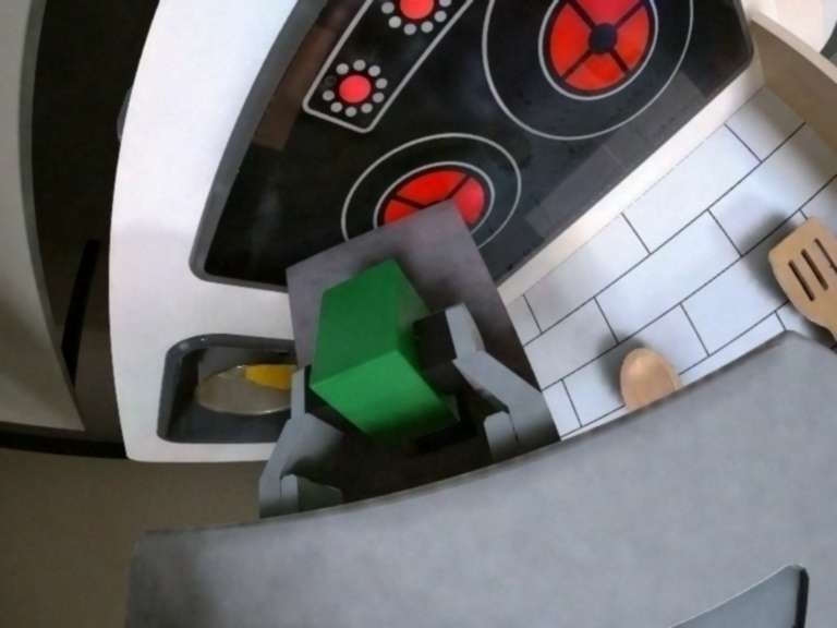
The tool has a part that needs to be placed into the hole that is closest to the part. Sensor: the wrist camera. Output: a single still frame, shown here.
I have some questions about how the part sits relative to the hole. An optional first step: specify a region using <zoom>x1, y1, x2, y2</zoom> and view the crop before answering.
<zoom>310, 280, 530, 500</zoom>
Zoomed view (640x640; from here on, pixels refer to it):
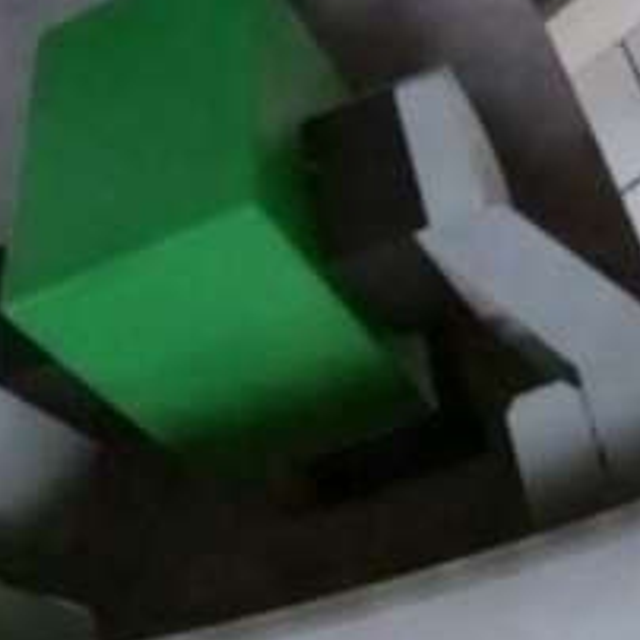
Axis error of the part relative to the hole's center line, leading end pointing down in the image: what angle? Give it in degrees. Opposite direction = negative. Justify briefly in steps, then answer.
Leading end at (310, 312)
30 mm back along its center line: (165, 150)
If it were straight, that would be at (222, 228)
The difference has a component of 93.6 px up in the image
At about 10.15 px/mm, that's 93.6 / 10.15 = 9.2 mm
Its back end leans asin(9.2 / 30) = 18° that way, so its leading end points down in the image
Answer: 18
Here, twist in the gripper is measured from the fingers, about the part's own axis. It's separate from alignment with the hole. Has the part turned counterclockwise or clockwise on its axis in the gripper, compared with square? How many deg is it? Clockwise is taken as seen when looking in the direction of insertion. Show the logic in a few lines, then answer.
Across its leading end, its midline runs from (211, 348) to (415, 271)
Square in the fingers, that would run from (212, 349) to (415, 270)
So it's rolled about 1° clockwise
Answer: 1 deg clockwise
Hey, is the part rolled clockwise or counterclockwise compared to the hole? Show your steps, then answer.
Across its leading end, its midline runs from (211, 348) to (415, 271)
Matched to the hole, that would run from (212, 354) to (414, 265)
So it's rolled about 4° clockwise
Answer: Clockwise
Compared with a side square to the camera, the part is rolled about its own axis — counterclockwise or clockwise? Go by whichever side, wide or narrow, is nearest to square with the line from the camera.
Clockwise
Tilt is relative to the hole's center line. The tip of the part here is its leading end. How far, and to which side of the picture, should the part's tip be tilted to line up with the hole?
13° to the left
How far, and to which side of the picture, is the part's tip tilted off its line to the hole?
13° to the right
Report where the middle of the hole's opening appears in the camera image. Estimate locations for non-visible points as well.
(340, 344)
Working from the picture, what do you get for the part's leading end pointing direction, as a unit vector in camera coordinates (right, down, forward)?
[0.46, 0.64, 0.62]
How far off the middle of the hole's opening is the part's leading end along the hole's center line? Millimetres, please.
17.3 mm
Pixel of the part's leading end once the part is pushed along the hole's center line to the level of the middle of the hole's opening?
(346, 345)
